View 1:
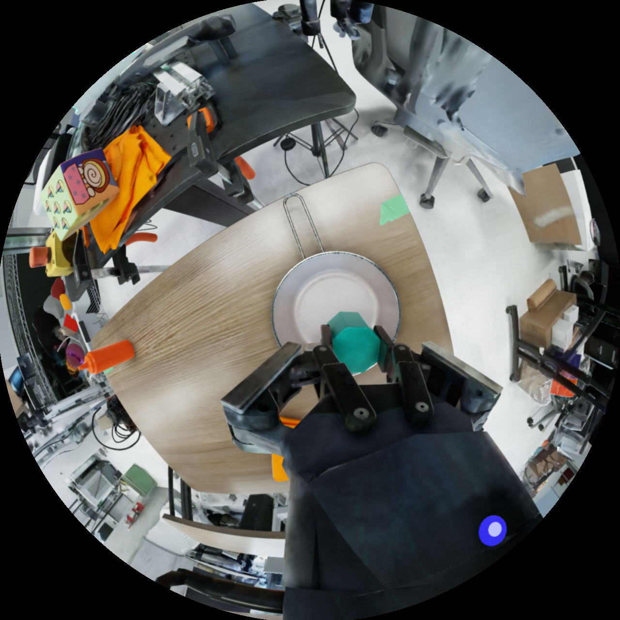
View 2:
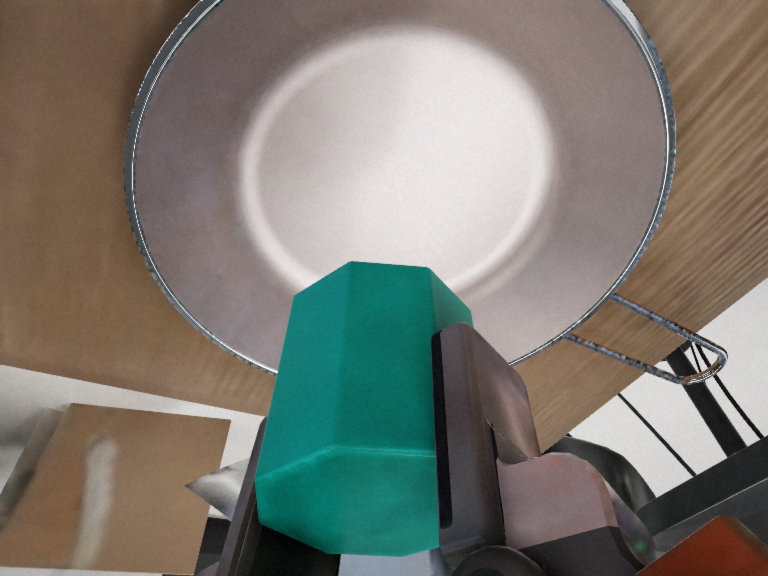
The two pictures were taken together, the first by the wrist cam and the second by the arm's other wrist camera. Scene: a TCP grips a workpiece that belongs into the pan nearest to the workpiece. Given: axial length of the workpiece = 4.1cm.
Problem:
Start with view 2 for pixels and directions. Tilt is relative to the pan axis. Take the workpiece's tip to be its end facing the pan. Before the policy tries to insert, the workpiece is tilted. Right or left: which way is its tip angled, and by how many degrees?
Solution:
Right, 5 degrees
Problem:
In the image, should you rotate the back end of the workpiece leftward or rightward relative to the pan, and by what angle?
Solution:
Rightward, 5°
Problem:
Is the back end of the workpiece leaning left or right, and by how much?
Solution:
Left, 5°
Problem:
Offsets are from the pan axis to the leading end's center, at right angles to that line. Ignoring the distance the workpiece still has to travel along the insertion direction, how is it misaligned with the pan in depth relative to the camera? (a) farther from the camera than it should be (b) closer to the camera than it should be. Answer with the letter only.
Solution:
a
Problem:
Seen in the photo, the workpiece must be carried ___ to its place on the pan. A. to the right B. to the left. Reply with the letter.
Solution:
A
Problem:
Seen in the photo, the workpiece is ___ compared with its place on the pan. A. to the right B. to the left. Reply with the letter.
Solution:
B
